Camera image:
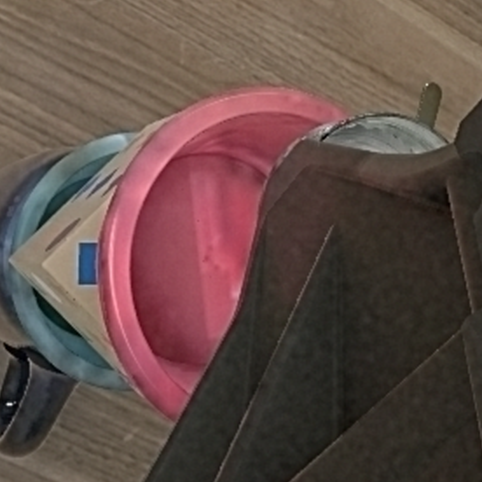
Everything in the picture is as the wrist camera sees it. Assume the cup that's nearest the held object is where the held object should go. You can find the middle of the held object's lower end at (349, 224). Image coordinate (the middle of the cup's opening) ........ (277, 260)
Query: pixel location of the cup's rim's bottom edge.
(274, 420)

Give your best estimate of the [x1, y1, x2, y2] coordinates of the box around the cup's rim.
[131, 112, 405, 420]

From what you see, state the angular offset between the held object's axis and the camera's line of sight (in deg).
27°

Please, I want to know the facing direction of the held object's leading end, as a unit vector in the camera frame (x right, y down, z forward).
[-0.41, 0.16, 0.90]

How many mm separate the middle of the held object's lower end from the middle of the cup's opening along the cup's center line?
24.9 mm

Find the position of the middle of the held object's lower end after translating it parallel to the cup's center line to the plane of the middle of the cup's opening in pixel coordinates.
(292, 226)

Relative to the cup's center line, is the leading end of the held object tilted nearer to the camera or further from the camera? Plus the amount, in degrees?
Further, 1°

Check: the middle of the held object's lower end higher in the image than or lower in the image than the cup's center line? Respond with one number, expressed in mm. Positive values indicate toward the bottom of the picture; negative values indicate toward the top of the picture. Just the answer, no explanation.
-6.8

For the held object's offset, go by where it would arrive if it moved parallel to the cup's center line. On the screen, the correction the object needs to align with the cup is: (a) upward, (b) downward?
(b) downward

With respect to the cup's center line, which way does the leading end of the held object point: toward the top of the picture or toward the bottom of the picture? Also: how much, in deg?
Up, 2°

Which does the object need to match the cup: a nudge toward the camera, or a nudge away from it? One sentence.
It needs a nudge toward the camera.
